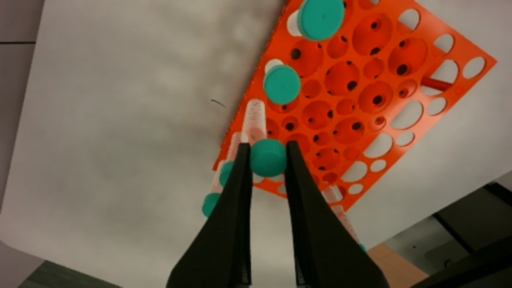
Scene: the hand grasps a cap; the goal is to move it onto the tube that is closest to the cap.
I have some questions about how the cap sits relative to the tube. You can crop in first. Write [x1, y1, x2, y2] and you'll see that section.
[220, 100, 320, 200]
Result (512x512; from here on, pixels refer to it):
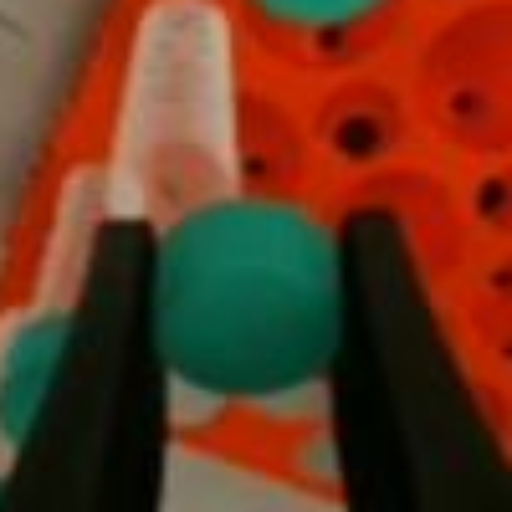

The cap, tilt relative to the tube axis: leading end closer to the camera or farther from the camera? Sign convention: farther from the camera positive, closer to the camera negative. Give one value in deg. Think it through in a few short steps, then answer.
Leading end at x=244, y=270
10 mm back along its center line: x=247, y=333
If it were straight, that would be at x=248, y=320
The difference has a component of 13.6 px farther from the camera
At about 7.86 px/mm, that's 13.6 / 7.86 = 1.7 mm
Its back end leans asin(1.7 / 10) = 10° that way, so its leading end points closer to the camera
So: -10

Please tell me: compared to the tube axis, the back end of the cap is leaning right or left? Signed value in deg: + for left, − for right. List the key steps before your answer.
Leading end at x=244, y=270
10 mm back along its center line: x=247, y=333
If it were straight, that would be at x=248, y=320
The difference has a component of 0.5 px left
At about 9.52 px/mm, that's 0.5 / 9.52 = 0.1 mm
Its back end leans asin(0.1 / 10) = 1° that way, so its leading end points right
So: 1

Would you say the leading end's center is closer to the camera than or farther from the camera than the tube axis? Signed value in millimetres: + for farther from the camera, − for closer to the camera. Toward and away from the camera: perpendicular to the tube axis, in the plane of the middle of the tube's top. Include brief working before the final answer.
Leading end at x=244, y=270, tube at x=171, y=197
Gap along the axis ≈ 14.3 mm
Pushed straight on, it lands at x=240, y=210
Its miss has a component of 13.2 px farther from the camera
Scale that way ≈ 7.05 px/mm
Offset = 13.2 / 7.05 = 1.9 mm
So: 1.9
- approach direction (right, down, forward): [0.02, -0.48, 0.87]
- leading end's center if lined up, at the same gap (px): x=168, y=256
